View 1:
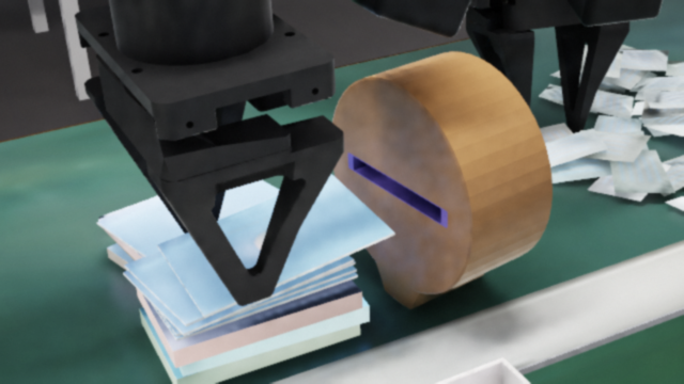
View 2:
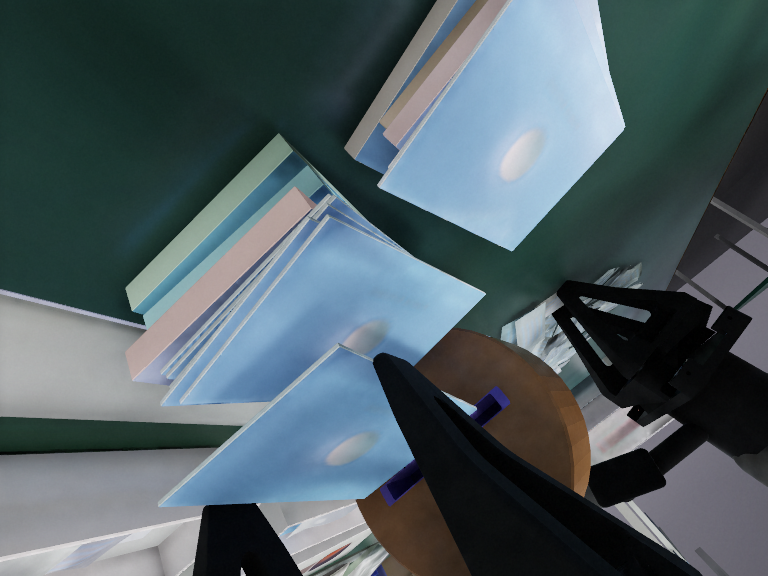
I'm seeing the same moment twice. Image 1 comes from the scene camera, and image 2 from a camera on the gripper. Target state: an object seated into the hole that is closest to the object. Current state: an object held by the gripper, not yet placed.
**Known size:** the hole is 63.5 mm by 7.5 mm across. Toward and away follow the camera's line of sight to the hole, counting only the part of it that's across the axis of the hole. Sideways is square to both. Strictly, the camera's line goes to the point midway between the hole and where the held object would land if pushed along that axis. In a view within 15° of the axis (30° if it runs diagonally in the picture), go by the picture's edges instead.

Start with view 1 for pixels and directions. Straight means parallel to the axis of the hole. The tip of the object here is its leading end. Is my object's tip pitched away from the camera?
No.

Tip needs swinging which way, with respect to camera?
Away from the camera.

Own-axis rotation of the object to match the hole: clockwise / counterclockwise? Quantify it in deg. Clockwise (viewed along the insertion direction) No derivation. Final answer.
counterclockwise, 1 degree

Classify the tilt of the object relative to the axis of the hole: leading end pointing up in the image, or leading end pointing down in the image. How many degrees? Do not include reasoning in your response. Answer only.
up, 1 degree

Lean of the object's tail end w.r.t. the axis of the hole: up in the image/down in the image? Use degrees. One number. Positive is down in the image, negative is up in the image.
+1

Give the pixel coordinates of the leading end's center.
(362,202)

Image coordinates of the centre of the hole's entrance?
(394,188)

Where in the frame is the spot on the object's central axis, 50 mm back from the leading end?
(259,246)

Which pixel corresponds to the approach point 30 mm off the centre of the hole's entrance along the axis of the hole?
(340,209)

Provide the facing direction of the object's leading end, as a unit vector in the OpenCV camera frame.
[0.88, -0.36, 0.32]

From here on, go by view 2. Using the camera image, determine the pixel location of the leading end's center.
(418,453)

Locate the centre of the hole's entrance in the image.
(440,448)

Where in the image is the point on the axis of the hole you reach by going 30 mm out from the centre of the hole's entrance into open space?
(404,458)

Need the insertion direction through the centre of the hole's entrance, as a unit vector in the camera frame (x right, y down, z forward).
[0.54, 0.20, 0.82]

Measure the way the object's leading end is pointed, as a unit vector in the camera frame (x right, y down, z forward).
[0.51, 0.38, 0.77]

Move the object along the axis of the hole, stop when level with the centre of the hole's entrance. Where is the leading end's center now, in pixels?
(439,448)

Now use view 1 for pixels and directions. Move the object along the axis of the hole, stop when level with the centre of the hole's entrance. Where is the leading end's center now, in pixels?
(395,189)

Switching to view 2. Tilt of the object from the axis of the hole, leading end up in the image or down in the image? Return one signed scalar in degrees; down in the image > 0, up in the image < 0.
+9

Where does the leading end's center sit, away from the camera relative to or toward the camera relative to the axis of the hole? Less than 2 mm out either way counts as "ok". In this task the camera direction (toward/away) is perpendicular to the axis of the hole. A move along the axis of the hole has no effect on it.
ok
